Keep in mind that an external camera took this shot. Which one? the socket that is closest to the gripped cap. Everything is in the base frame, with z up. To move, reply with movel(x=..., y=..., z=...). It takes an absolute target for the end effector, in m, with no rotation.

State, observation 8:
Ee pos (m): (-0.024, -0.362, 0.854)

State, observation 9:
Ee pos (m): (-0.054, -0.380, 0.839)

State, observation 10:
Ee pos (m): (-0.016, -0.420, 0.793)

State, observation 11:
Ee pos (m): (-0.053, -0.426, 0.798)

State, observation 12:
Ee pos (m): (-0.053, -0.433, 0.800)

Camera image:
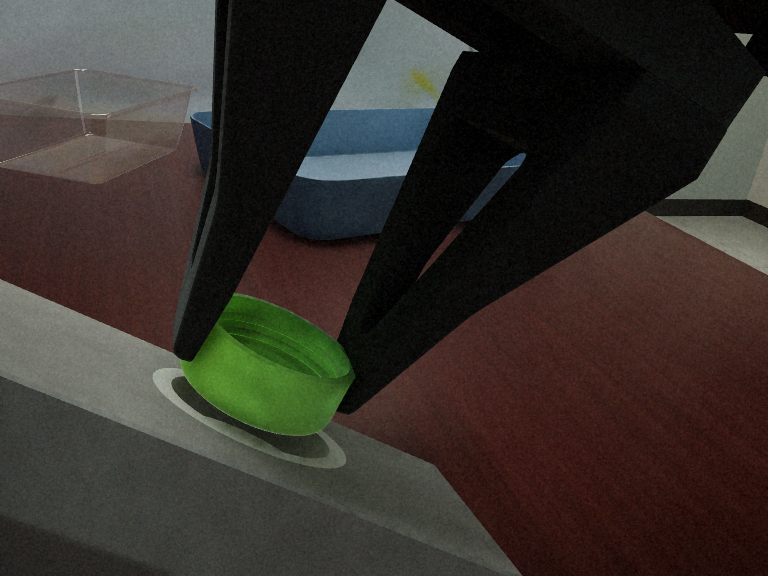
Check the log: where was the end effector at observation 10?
(-0.016, -0.420, 0.793)
